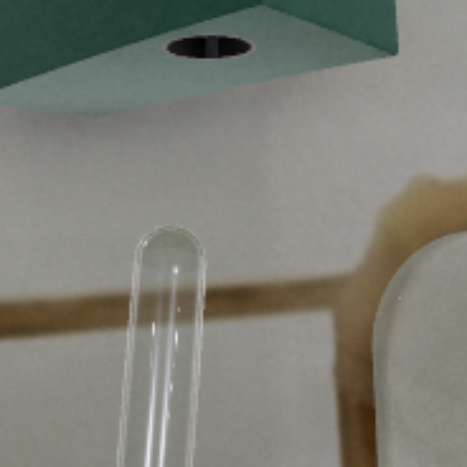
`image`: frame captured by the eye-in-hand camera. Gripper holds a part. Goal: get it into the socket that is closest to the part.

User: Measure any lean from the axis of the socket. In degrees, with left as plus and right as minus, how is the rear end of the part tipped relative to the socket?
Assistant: +4°
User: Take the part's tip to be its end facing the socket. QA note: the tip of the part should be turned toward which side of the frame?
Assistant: Left
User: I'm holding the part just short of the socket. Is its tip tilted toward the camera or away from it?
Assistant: Away from the camera.
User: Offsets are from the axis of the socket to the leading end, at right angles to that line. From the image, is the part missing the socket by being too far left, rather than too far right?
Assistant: Yes
